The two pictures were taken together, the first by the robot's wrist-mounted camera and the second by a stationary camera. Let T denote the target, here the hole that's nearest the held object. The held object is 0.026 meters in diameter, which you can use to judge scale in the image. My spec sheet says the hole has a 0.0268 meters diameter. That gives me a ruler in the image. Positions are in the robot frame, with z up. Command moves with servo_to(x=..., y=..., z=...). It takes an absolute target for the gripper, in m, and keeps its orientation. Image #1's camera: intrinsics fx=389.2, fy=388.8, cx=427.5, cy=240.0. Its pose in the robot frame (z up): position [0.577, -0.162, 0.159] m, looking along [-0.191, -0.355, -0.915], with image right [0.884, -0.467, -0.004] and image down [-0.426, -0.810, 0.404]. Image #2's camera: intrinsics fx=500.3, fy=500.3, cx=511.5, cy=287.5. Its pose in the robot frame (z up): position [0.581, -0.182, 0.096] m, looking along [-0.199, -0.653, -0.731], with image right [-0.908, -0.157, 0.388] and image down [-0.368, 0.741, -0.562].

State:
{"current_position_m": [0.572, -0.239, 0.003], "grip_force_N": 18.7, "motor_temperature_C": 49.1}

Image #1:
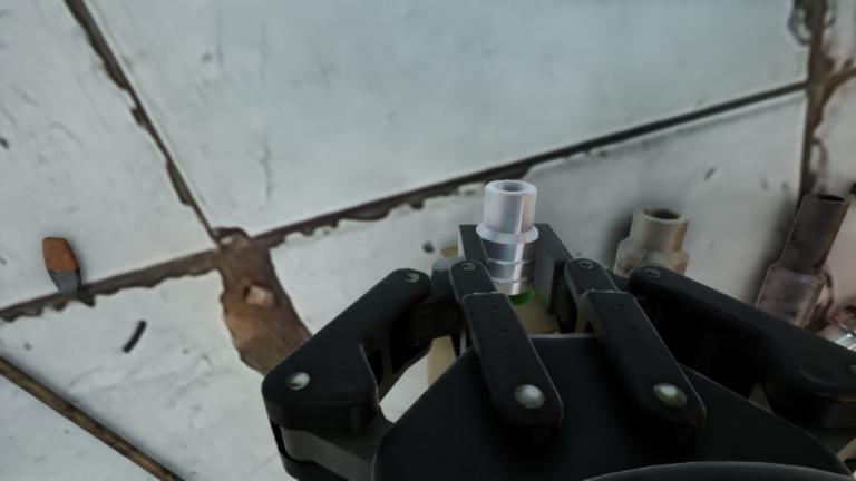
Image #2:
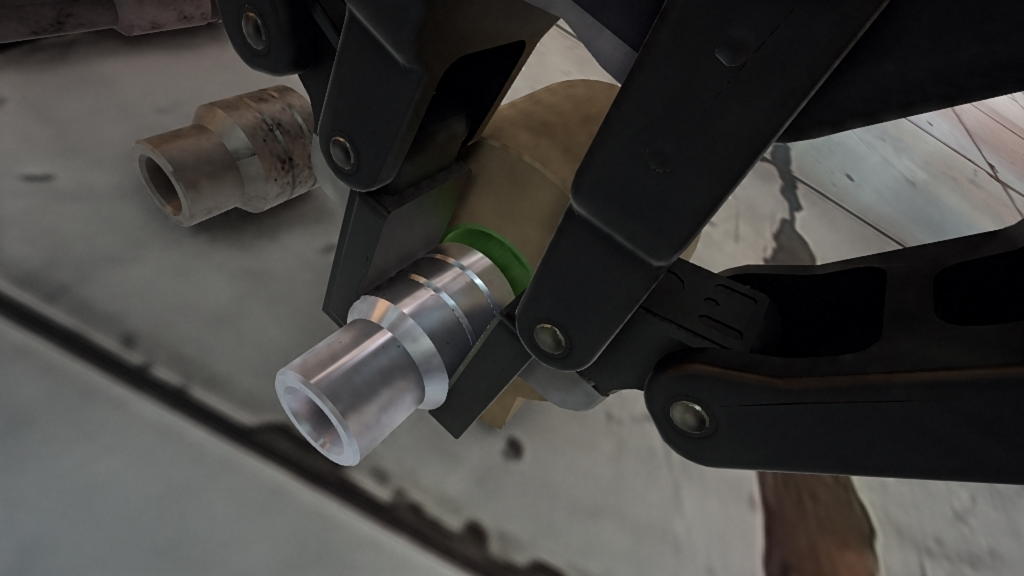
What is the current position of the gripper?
[0.572, -0.239, 0.003]
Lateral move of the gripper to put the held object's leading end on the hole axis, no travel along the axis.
servo_to(x=0.571, y=-0.239, z=0.006)
